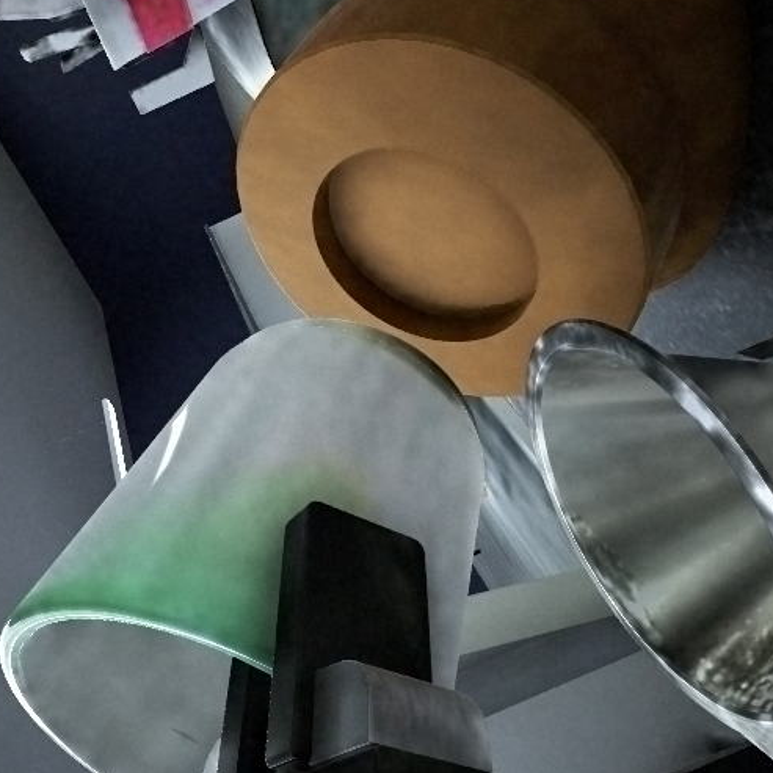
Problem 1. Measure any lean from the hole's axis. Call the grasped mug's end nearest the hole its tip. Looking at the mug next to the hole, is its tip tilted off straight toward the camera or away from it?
Its tip is tilted off away from the camera.

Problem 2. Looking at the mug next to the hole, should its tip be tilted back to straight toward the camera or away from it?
Its tip should be tilted back toward the camera.

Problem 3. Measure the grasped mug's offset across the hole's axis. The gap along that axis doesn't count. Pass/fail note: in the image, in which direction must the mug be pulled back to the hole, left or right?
Left

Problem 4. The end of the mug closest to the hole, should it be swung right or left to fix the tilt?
It should be swung right.

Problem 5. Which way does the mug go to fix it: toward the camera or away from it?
Away from the camera, 19.0 mm.

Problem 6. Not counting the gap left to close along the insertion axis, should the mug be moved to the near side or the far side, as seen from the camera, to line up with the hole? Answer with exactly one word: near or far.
far
